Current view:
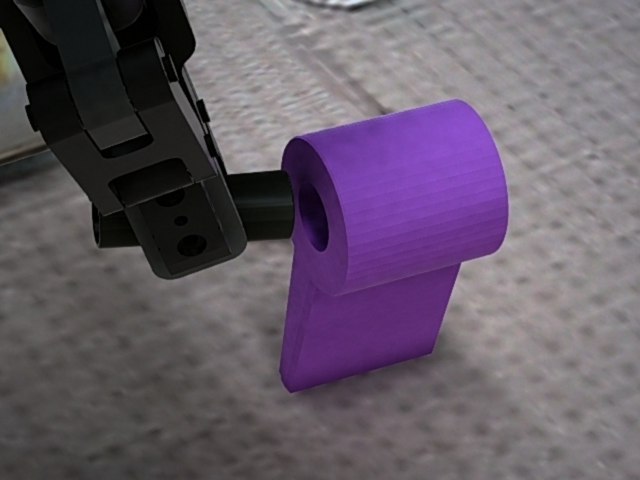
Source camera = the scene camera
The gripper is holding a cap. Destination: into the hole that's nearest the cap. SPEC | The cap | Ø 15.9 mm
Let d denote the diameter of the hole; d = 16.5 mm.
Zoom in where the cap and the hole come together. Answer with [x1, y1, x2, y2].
[0, 0, 390, 390]
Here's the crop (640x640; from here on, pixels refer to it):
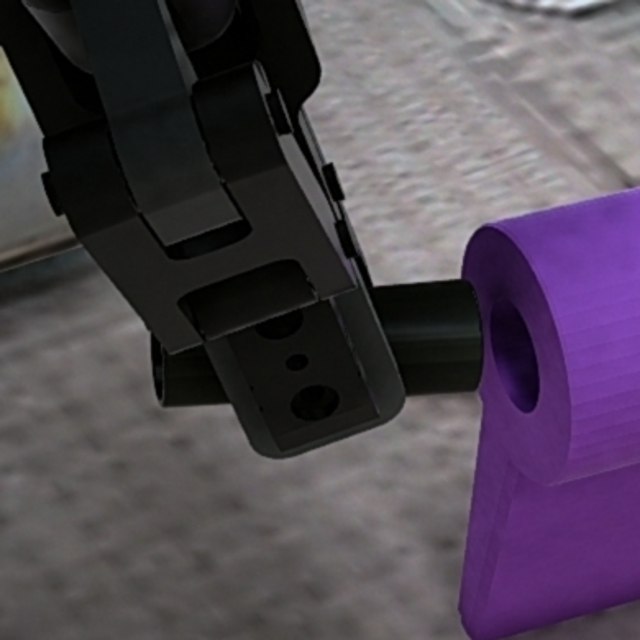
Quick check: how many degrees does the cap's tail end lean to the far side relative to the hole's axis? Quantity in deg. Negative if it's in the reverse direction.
7
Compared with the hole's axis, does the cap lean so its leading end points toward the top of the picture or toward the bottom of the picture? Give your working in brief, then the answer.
Leading end at (471, 335)
30 mm back along its center line: (257, 351)
If it were straight, that would be at (269, 386)
The difference has a component of 36.4 px toward the top of the picture
At about 7.36 px/mm, that's 36.4 / 7.36 = 4.9 mm
Its tail end leans asin(4.9 / 30) = 9° that way, so its leading end points toward the bottom of the picture
Final answer: Down
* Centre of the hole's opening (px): (514, 355)
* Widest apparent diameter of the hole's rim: 119 px
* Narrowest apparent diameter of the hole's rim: 42 px
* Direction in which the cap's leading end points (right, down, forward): [0.97, -0.08, 0.23]
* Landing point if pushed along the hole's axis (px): (507, 326)
